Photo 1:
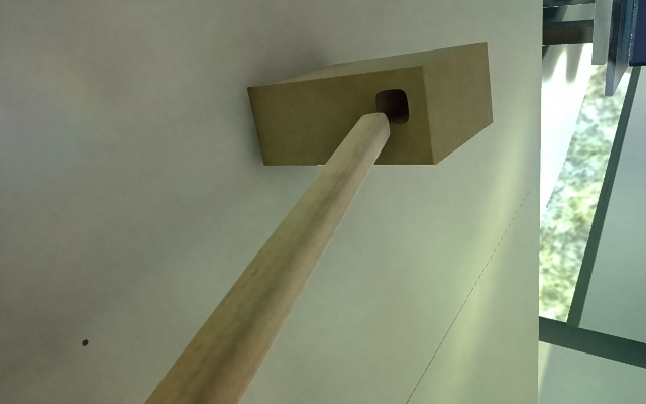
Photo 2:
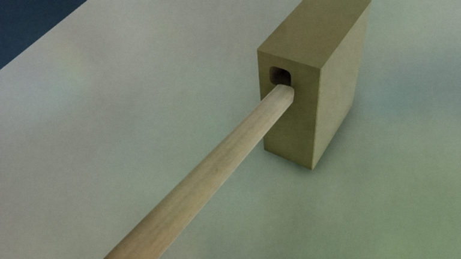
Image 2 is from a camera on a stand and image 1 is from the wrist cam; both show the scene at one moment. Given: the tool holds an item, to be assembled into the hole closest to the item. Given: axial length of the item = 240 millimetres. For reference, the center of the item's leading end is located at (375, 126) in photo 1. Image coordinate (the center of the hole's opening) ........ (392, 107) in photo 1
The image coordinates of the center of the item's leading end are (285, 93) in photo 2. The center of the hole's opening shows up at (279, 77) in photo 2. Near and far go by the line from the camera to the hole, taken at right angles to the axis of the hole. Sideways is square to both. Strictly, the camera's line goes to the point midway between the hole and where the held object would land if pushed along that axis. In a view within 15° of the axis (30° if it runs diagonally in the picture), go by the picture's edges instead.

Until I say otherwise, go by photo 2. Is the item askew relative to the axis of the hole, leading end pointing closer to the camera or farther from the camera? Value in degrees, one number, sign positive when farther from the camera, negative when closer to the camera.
17

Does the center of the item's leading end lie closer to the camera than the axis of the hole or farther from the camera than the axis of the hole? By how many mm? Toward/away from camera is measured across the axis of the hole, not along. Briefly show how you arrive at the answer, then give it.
Photo 2: leading end at (285, 93), hole at (279, 77)
Photo 1: leading end at (375, 126), hole at (392, 107)
Let g be the gap along the axis, d the offset away from photo 2's camera, and s the offset to the right in photo 2
s ≈ 5.5 mm
In photo 2 it looks 3.5 mm out along the axis: 0.75 g + 0.66 d - 0.02 s = 3.5
In photo 1 it looks 2.8 mm across the axis (down is positive): -0.72 d + 0.69 s = 2.8
Solving: g = 3.6 mm, d = 1.4 mm
Answer: farther, 1.4 mm
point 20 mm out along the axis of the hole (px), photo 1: (353, 124)
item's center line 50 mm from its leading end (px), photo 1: (322, 206)
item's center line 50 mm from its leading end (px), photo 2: (220, 162)
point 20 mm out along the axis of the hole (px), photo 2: (253, 109)
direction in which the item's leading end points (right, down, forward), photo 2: [0.48, -0.47, 0.74]
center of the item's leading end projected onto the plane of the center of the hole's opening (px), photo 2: (289, 88)
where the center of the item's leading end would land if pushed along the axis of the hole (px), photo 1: (381, 123)
